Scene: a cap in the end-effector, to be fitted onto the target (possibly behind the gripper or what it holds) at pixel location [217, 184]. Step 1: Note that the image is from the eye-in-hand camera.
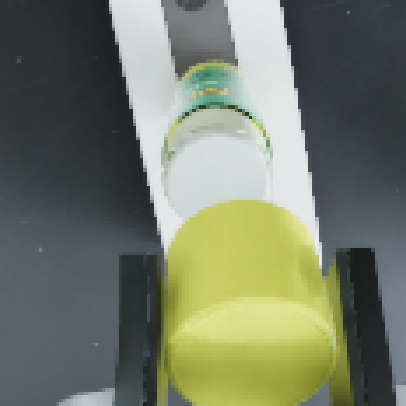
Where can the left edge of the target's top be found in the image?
(165, 188)
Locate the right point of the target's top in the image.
(270, 180)
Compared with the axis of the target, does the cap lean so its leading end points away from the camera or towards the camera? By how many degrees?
14° towards
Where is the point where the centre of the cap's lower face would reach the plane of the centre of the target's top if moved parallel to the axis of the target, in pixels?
(236, 215)
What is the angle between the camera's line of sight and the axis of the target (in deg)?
18
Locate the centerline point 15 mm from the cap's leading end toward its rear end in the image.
(247, 310)
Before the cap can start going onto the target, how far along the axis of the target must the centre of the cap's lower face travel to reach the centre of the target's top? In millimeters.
Can't tell exactly from this far: roughly 13 to 30 mm. A closer look would settle it.
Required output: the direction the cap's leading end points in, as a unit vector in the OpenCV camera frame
[0.00, -0.52, 0.85]
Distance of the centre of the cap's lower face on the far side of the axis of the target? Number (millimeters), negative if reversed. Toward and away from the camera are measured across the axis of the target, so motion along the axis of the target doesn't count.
+8
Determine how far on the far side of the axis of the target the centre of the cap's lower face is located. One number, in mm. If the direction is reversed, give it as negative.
+8
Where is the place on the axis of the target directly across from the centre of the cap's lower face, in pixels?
(219, 225)
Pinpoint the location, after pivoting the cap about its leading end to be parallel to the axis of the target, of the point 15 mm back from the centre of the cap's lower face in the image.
(245, 293)
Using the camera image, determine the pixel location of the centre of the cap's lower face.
(241, 260)
